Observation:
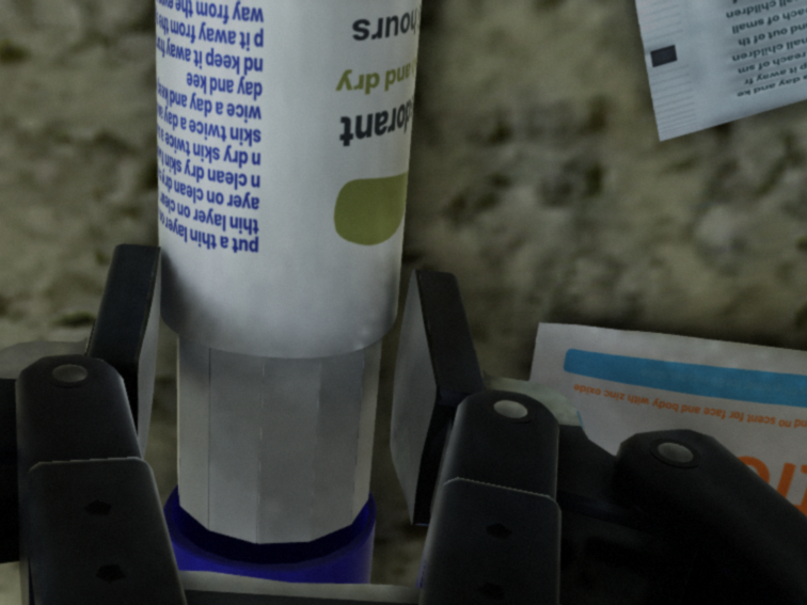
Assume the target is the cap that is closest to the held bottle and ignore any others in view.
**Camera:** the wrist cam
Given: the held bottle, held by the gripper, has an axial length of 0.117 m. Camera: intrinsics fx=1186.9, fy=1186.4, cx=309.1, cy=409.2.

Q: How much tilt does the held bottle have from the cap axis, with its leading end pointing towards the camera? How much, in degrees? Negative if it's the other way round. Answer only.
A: -1

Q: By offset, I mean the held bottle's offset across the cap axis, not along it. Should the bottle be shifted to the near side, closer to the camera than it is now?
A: No

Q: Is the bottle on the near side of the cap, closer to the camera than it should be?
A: Yes

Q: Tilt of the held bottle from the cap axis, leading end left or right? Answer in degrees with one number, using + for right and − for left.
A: -1

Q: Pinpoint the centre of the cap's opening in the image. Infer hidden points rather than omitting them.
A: (270, 507)

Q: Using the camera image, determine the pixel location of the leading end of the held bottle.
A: (272, 488)

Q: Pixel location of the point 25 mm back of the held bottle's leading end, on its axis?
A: (277, 356)

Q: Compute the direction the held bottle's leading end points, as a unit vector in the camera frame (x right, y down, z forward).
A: [-0.04, 0.88, 0.48]

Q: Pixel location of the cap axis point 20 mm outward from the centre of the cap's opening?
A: (272, 406)

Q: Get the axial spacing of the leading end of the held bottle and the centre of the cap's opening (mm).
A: 5

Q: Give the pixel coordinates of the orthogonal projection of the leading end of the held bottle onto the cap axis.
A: (270, 482)

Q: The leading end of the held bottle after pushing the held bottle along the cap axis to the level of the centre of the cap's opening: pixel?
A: (271, 514)

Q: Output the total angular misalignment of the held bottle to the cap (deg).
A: 1
